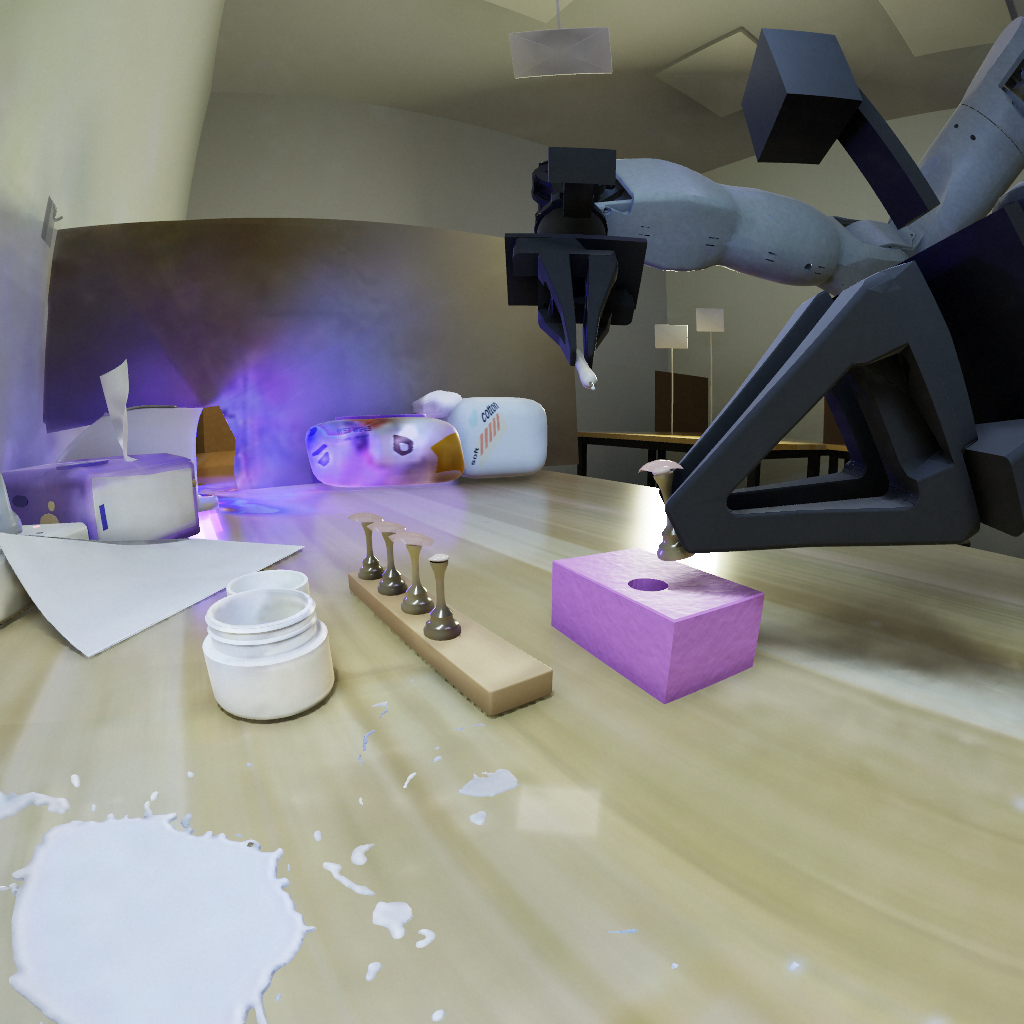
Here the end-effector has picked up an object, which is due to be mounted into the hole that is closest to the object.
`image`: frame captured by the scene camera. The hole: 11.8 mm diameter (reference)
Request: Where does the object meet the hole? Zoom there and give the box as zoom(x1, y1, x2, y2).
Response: zoom(530, 410, 780, 660)
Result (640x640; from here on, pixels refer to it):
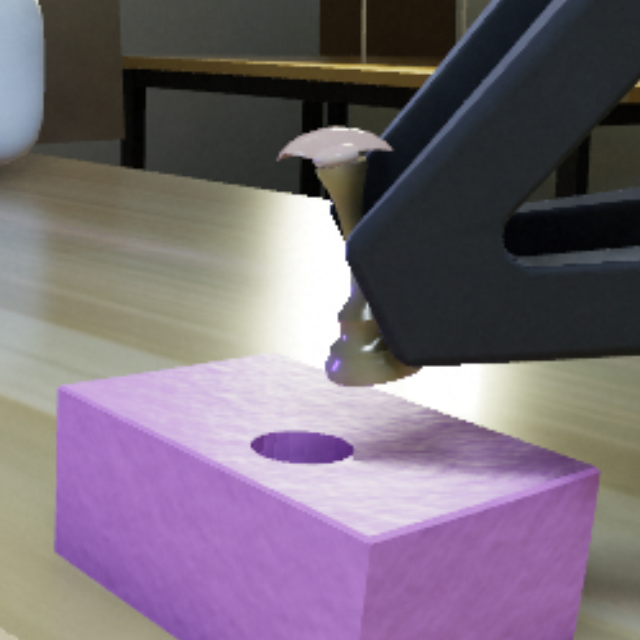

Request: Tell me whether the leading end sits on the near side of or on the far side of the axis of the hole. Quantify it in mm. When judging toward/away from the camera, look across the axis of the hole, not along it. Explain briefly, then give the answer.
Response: Leading end at (378, 370), hole at (302, 447)
Gap along the axis ≈ 10.5 mm
Pushed straight in, it lands at (370, 463)
Its miss has a component of 11.5 px to the near side
Scale that way ≈ 2.92 px/mm
Offset = 11.5 / 2.92 = 3.9 mm
Answer: near side, 3.9 mm
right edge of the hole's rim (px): (354, 450)
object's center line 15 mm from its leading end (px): (354, 233)
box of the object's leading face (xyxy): [327, 353, 428, 388]
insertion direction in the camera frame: [0.01, 0.98, 0.18]
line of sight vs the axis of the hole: 71 deg
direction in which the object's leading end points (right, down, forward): [0.23, 0.96, 0.15]
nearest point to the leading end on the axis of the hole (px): (308, 356)
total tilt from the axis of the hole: 13 deg
